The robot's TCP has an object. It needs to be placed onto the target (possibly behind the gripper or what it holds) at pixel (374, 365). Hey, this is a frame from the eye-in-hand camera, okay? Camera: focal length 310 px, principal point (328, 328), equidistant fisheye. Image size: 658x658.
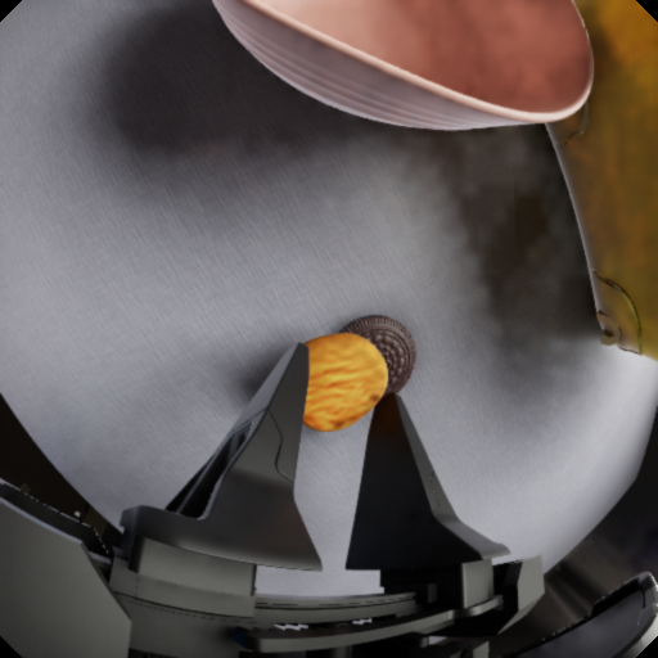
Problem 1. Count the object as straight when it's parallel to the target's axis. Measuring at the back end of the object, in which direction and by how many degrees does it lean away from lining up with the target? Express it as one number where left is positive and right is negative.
-3.3°
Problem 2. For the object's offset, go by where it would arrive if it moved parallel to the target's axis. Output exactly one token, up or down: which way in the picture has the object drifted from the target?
down
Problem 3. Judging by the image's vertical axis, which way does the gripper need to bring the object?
Up
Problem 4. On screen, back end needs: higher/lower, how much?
Higher, 7.1°
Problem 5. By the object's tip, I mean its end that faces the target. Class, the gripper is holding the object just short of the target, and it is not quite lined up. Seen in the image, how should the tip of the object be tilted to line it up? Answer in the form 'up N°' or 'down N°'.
down 7.1°
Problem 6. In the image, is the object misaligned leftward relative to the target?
Yes
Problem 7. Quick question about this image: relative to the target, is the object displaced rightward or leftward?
It's displaced leftward.
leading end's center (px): (332, 381)
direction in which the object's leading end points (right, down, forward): [-0.26, -0.36, 0.90]
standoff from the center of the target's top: 10.2 mm
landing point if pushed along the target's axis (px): (327, 372)
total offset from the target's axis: 21.5 mm
